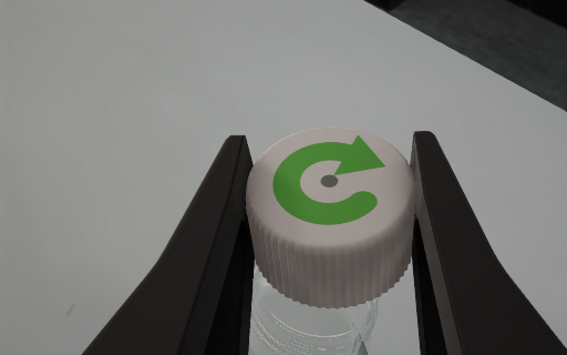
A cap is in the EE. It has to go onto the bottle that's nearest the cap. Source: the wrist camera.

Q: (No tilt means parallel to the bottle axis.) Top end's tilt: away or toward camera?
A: toward
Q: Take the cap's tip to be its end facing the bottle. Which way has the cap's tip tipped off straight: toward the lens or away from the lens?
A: Away from the lens, by 5°.
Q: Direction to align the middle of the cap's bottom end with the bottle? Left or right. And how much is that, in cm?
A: 0.05 cm left
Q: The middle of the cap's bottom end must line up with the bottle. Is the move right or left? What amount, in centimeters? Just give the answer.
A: 0.05 cm left
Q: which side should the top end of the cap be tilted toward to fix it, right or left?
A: right
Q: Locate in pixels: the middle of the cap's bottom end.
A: (332, 240)
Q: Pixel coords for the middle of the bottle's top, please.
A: (315, 283)
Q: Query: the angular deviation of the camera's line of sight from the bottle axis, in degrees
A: 37
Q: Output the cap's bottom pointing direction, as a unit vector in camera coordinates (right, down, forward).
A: [0.08, 0.69, 0.72]
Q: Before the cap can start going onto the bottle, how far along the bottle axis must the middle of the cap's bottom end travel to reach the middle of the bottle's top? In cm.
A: 1.42 cm
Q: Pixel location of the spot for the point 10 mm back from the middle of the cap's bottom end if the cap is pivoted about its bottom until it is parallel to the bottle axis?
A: (343, 206)
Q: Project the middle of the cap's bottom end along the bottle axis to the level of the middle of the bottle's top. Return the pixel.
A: (318, 282)
